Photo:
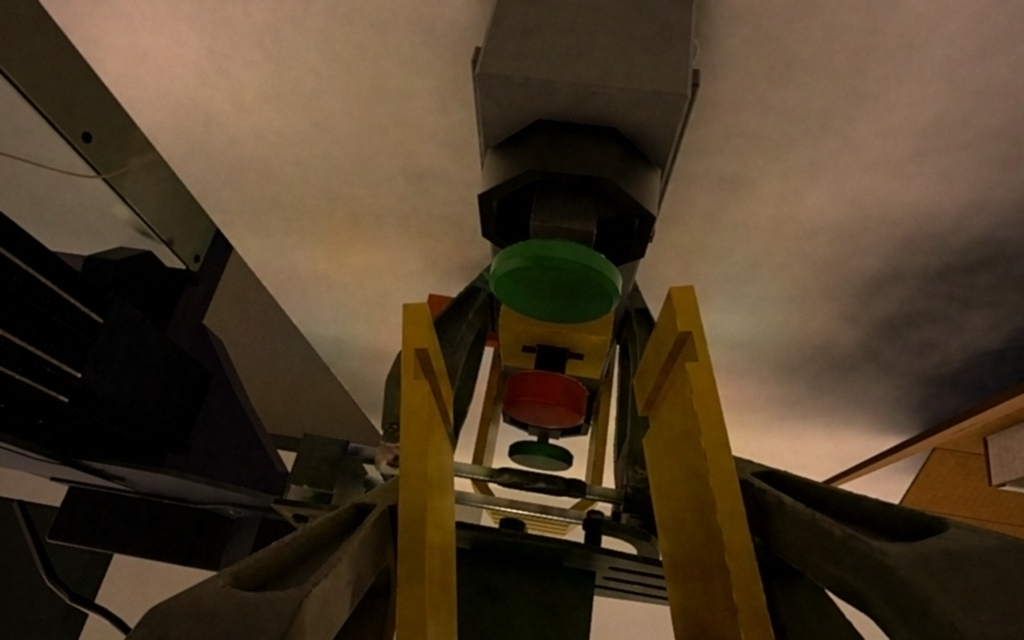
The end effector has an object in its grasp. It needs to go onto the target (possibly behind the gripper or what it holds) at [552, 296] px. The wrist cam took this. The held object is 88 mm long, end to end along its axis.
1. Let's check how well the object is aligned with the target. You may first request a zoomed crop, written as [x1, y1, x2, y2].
[320, 20, 940, 640]
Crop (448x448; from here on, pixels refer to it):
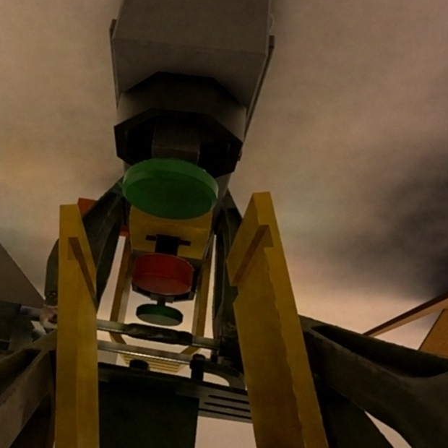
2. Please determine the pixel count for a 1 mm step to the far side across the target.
1.4
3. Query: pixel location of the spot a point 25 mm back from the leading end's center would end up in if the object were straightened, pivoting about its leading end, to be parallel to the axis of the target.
(150, 310)
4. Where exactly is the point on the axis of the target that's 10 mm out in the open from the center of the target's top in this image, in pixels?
(163, 226)
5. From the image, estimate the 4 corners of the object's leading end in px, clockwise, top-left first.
(59, 204), (270, 190), (238, 259), (82, 269)
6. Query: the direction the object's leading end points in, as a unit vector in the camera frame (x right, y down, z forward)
[-0.06, -0.88, 0.46]
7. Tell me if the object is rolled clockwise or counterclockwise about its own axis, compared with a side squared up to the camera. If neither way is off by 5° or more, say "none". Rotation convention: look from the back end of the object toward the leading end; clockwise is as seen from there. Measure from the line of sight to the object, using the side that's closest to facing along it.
none
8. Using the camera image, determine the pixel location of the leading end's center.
(162, 236)
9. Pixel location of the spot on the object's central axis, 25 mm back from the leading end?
(169, 310)
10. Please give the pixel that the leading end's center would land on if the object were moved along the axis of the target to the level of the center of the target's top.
(168, 202)
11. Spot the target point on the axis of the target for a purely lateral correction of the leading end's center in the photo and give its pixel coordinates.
(162, 233)
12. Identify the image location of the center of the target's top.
(168, 200)
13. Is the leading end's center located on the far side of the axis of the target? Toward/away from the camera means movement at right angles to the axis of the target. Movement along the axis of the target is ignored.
yes
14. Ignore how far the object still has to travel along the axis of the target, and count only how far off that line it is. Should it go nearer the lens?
Yes
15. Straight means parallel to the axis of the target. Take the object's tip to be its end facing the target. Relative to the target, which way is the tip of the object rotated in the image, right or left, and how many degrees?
Left, 13 degrees
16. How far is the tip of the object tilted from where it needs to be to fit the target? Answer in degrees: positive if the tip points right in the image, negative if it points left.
-13°
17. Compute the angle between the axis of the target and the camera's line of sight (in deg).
62
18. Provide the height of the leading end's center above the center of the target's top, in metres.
0.0125
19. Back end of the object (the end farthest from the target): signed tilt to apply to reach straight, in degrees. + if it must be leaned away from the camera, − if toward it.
2°
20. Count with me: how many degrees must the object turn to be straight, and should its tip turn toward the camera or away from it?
2 degrees, toward the camera.
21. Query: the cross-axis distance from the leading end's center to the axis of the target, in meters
0.0017
